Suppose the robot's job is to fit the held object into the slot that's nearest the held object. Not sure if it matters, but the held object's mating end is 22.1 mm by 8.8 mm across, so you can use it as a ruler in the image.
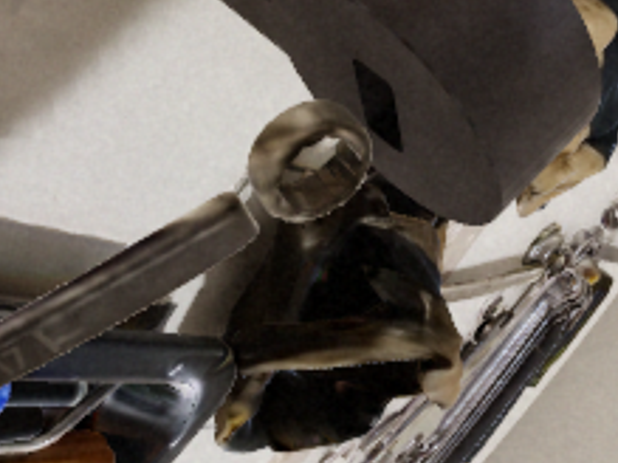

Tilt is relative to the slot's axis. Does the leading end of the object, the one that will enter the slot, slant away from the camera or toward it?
toward

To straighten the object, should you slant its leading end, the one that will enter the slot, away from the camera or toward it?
away

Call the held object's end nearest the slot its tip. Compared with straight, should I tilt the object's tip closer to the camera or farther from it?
Farther from the camera.

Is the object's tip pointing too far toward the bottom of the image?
Yes

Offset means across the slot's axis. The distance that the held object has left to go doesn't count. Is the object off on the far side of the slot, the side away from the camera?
No

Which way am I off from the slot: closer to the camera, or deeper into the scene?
Closer to the camera.
